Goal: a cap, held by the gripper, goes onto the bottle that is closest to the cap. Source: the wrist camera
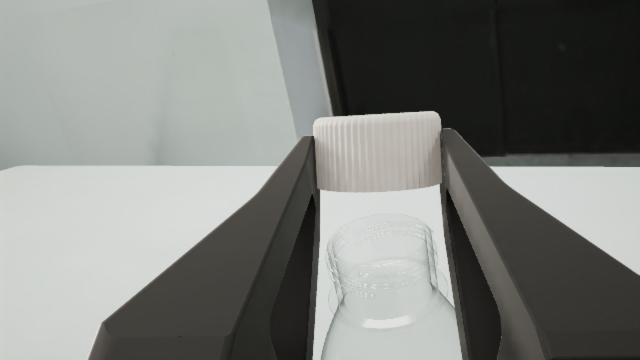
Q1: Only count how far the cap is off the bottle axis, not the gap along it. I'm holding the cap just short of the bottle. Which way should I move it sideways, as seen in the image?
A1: Left.
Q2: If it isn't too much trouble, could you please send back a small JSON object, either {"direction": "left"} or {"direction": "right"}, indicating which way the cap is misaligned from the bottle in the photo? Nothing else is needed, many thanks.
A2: {"direction": "right"}
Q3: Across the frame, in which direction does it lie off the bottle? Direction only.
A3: right
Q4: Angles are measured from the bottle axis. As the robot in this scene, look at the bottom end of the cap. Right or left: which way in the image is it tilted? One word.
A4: left
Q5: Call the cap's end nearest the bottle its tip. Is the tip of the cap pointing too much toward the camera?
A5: Yes
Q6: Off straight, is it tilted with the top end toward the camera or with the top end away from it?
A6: Top away
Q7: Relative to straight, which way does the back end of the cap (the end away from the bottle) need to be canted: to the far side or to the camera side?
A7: Camera side
